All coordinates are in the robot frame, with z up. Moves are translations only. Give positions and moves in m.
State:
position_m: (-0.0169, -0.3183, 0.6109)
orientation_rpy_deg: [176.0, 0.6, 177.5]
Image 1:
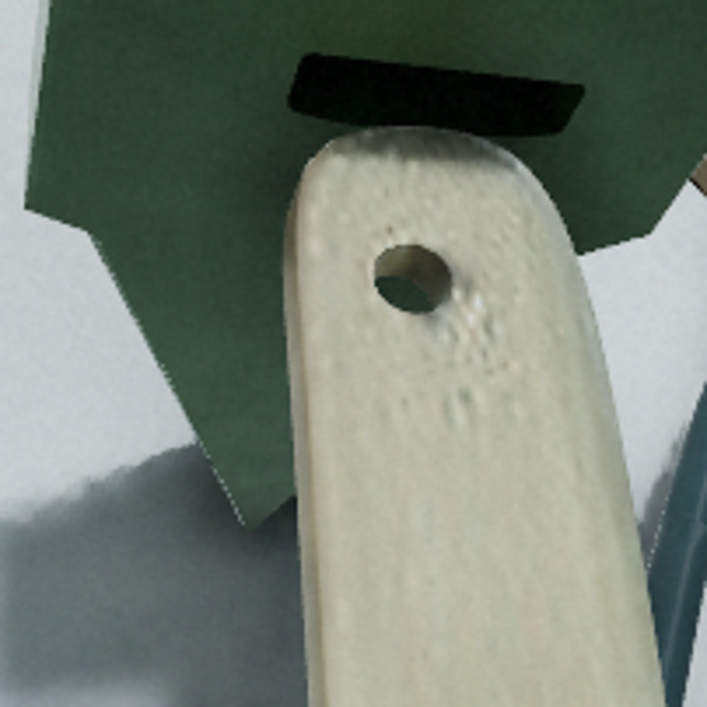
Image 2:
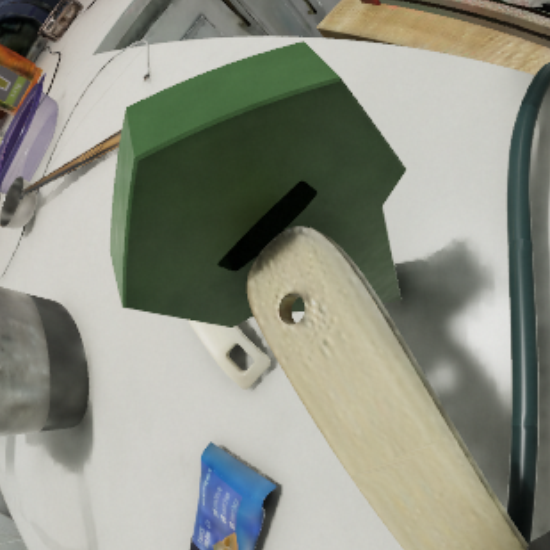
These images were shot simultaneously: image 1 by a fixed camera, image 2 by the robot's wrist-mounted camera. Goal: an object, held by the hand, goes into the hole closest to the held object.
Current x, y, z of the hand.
(-0.0169, -0.3183, 0.6109)
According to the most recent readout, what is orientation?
[176.0, 0.6, 177.5]
